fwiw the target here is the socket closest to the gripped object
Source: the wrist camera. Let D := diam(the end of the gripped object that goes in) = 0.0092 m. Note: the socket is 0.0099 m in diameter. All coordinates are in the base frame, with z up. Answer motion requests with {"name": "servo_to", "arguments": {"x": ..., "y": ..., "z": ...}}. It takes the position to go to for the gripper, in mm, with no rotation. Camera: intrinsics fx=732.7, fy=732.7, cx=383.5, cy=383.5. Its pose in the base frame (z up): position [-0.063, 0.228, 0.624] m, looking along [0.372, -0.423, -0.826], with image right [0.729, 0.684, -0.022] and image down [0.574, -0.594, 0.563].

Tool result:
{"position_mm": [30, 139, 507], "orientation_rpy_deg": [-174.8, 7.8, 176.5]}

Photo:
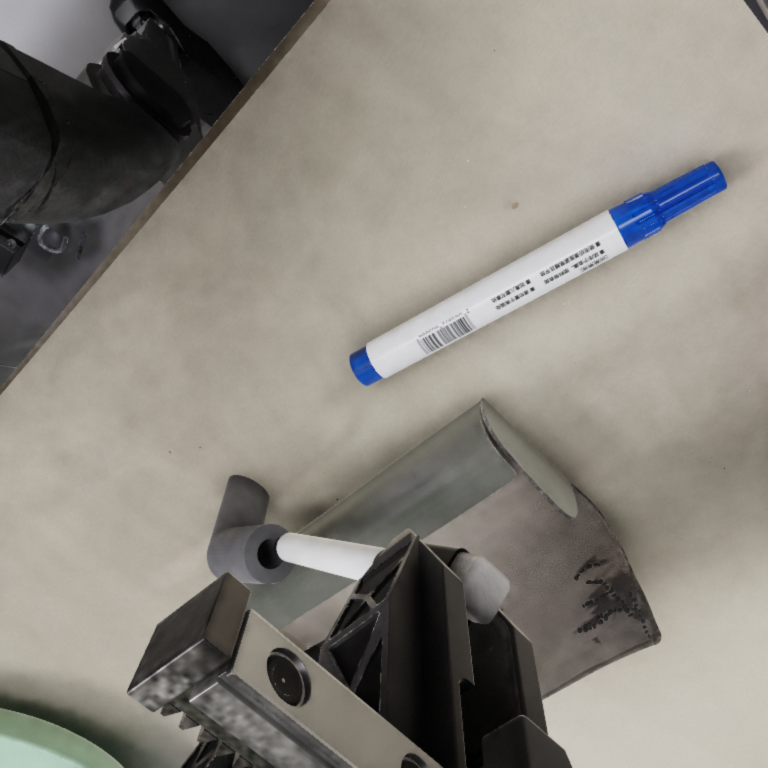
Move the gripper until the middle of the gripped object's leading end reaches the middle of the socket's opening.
{"name": "servo_to", "arguments": {"x": 28, "y": 135, "z": 509}}
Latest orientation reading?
[-174.8, 7.8, 176.5]
